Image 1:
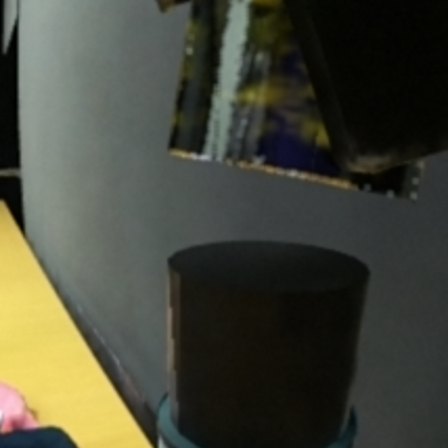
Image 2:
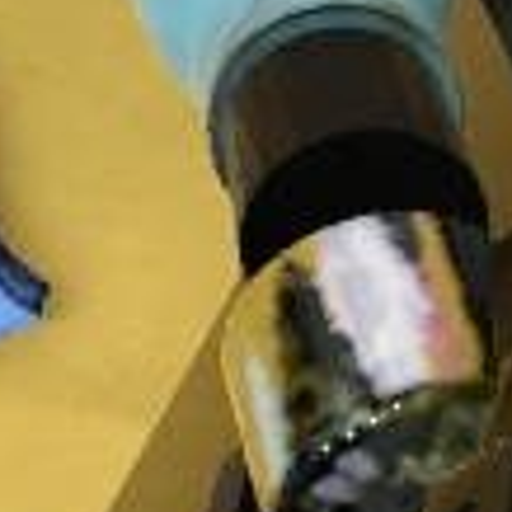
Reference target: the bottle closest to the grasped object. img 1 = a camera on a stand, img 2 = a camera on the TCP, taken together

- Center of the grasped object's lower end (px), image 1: (292, 176)
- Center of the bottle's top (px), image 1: (268, 260)
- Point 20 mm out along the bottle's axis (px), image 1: (271, 137)
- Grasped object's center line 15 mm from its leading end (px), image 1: (308, 81)
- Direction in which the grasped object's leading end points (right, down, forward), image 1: [-0.15, 0.95, 0.27]
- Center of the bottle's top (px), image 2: (365, 240)
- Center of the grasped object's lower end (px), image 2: (373, 330)
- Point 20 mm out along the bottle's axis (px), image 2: (389, 331)
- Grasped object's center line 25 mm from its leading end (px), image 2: (427, 480)
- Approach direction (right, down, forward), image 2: [-0.17, -0.62, 0.76]
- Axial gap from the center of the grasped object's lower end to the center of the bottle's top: 14 mm
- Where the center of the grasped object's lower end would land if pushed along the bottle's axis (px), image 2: (357, 267)
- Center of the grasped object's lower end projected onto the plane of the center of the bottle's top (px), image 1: (288, 265)
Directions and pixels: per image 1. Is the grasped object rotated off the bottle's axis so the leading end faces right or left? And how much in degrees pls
Left, 9°
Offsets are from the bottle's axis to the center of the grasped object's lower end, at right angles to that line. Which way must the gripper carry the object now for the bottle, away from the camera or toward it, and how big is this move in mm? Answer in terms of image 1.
Away from the camera, 3 mm.
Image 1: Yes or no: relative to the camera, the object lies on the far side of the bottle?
No
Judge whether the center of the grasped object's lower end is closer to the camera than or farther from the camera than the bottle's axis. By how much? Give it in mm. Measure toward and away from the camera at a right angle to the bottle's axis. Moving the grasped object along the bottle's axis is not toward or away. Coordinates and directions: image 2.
Farther, 4 mm
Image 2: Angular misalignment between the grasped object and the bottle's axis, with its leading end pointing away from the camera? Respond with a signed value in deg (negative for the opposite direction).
-8
